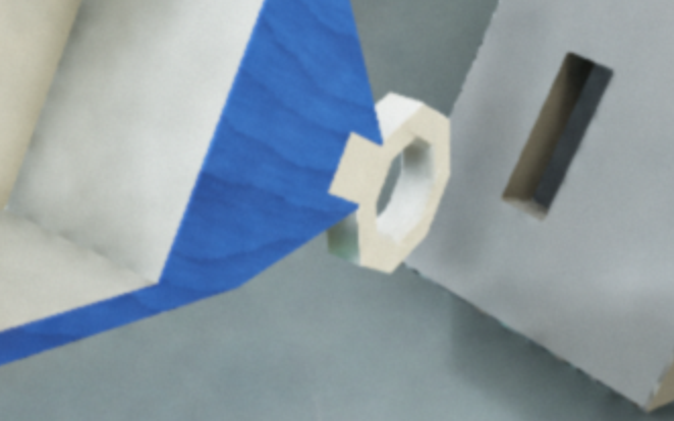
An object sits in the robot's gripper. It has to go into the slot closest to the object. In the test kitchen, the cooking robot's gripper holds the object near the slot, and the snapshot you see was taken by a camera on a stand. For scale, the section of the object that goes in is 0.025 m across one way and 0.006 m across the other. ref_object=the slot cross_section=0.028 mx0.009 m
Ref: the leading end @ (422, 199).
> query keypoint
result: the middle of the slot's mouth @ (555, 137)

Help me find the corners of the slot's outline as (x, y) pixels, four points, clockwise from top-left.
(567, 50), (614, 70), (543, 222), (500, 199)
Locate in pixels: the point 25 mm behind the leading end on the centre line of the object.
(352, 169)
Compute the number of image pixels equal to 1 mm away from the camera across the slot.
5.6
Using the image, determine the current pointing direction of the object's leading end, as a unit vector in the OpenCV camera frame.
[0.51, 0.15, 0.85]
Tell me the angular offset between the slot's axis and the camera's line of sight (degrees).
23
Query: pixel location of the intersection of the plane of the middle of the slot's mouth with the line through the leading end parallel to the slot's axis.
(494, 201)
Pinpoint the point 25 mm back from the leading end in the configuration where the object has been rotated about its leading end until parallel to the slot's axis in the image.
(332, 196)
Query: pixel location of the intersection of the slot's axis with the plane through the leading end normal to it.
(488, 127)
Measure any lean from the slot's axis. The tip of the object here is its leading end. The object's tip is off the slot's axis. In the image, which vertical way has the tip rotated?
Down
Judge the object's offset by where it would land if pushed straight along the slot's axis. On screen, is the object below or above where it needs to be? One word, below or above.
below
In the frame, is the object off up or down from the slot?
down
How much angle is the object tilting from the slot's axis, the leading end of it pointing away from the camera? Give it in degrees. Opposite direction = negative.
+6
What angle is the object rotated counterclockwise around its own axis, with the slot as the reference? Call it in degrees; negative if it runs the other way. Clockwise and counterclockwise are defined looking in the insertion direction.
+8
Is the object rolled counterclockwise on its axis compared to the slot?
Yes
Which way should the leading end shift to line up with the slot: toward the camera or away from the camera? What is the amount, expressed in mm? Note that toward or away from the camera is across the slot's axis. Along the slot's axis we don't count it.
10 mm toward
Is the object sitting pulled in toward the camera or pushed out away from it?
Pushed out away from the camera, 10 mm.
